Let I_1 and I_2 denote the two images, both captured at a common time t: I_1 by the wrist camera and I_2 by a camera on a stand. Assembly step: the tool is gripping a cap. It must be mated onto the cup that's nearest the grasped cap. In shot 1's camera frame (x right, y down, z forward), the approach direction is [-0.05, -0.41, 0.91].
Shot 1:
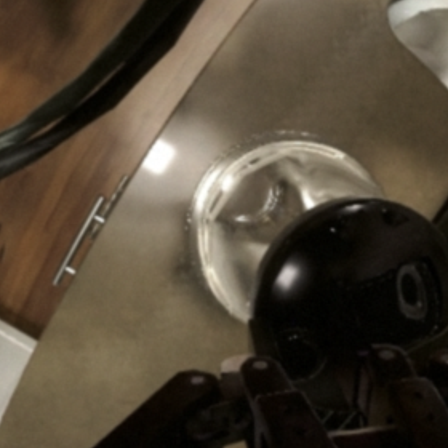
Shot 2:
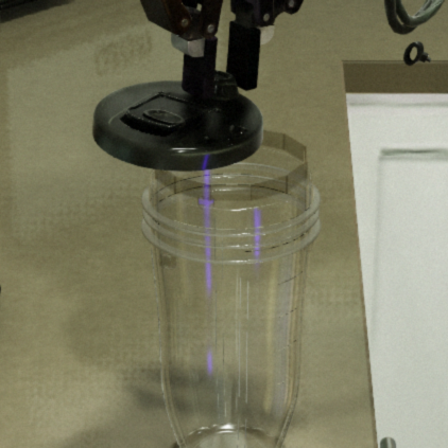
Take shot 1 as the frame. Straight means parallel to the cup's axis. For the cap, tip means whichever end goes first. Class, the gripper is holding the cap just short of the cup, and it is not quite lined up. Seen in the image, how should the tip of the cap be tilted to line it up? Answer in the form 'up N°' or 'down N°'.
up 4.1°
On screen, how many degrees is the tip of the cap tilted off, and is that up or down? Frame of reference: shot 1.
4.1°, down
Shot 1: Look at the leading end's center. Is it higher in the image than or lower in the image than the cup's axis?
Lower
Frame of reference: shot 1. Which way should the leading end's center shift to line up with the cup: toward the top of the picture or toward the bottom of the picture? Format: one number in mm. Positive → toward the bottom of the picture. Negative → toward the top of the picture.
-21.8
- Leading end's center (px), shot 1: (356, 305)
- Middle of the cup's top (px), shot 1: (307, 251)
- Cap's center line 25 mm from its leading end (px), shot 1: (378, 325)
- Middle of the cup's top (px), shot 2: (230, 154)
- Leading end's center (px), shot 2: (177, 134)
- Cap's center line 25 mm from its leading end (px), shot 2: (179, 94)
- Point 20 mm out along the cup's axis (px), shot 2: (230, 121)
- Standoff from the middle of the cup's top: 9.9 mm
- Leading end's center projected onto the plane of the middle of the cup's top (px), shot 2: (177, 150)
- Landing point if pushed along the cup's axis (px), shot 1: (349, 297)
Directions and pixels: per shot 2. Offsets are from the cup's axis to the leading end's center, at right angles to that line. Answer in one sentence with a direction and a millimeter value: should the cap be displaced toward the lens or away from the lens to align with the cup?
It should be displaced 6.9 mm toward the lens.
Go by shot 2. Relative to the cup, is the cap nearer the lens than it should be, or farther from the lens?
Farther
